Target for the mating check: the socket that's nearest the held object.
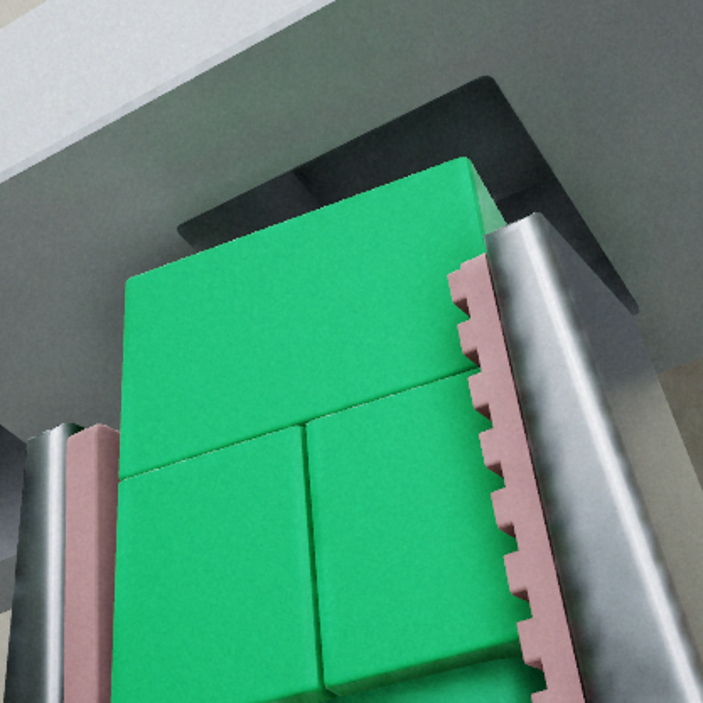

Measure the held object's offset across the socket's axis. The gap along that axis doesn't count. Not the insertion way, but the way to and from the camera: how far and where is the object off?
0.7 mm too far from the camera
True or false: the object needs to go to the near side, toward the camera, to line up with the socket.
True
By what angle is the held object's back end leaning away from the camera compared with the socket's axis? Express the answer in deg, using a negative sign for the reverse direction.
10
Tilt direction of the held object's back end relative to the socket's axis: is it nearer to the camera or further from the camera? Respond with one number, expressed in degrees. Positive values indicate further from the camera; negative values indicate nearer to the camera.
10
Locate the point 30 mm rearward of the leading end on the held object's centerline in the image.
(402, 627)
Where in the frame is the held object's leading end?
(366, 313)
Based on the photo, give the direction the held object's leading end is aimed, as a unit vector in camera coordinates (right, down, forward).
[-0.11, -0.81, 0.58]
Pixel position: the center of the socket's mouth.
(417, 271)
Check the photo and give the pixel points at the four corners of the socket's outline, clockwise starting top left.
(172, 227), (489, 72), (642, 312), (362, 420)
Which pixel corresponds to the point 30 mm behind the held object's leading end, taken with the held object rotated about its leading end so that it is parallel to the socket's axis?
(360, 601)
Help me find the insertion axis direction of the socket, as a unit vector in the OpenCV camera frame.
[-0.01, -0.71, 0.71]
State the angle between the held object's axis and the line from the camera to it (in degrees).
55°
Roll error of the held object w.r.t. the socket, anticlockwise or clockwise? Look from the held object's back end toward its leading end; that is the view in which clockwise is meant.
clockwise
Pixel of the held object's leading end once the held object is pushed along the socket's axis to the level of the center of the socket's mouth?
(367, 277)
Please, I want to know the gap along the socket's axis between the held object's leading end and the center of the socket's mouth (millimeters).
4.9 mm
